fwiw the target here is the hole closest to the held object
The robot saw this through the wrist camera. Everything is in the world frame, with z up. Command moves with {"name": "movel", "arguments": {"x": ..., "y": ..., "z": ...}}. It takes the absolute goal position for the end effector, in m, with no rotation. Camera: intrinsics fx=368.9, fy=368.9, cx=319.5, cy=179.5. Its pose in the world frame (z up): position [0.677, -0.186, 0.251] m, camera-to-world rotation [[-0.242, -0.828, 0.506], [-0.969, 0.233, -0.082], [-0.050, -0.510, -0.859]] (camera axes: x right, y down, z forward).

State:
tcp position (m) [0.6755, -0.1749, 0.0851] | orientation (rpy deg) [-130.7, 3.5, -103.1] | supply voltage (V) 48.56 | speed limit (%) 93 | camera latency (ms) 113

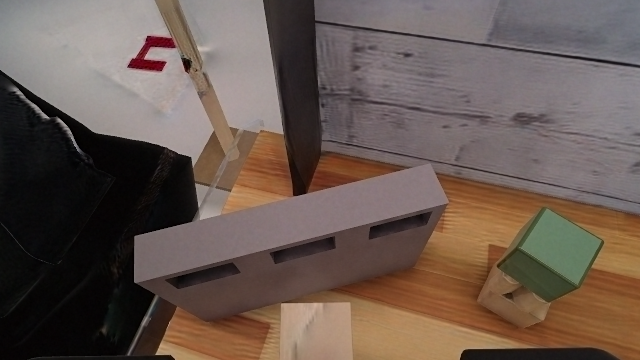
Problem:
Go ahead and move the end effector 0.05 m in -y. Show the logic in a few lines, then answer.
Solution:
Now at [0.6755, -0.1749, 0.0851]
Move by [0.0000, -0.0500, 0.0000]
x: 0.6755 + 0.0000 = 0.6755
y: -0.1749 - 0.0500 = -0.2249
z: 0.0851 + 0.0000 = 0.0851
So: {"name": "movel", "arguments": {"x": 0.6755, "y": -0.2249, "z": 0.0851}}
